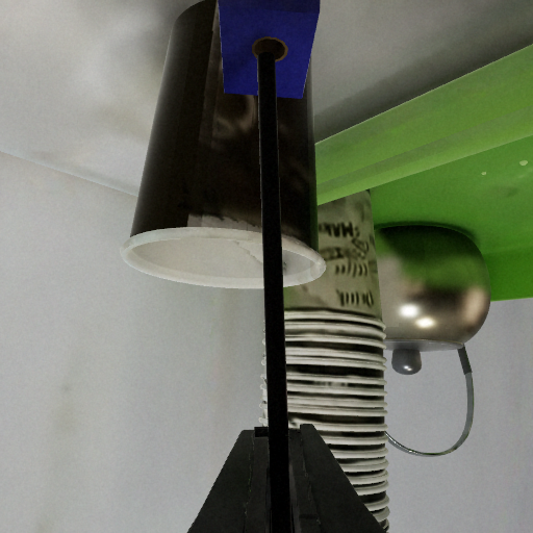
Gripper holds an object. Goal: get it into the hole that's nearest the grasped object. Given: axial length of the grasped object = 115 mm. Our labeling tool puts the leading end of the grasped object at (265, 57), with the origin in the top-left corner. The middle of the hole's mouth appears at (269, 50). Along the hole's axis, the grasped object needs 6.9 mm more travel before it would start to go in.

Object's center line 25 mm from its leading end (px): (269, 160)
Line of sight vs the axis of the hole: 51 degrees
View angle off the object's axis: 57 degrees
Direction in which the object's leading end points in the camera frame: [-0.03, -0.99, 0.15]
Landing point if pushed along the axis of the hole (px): (267, 32)
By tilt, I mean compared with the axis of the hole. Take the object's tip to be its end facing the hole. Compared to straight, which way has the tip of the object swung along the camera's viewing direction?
Toward the camera
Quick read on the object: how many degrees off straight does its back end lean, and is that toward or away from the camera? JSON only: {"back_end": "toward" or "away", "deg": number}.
{"back_end": "away", "deg": 6}
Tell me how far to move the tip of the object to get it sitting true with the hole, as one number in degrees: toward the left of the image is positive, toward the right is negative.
-5°
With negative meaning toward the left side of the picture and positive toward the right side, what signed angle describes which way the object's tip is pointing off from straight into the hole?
-5°
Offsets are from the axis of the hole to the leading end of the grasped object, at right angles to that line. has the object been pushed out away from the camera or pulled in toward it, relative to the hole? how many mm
pulled in toward the camera, 5.9 mm
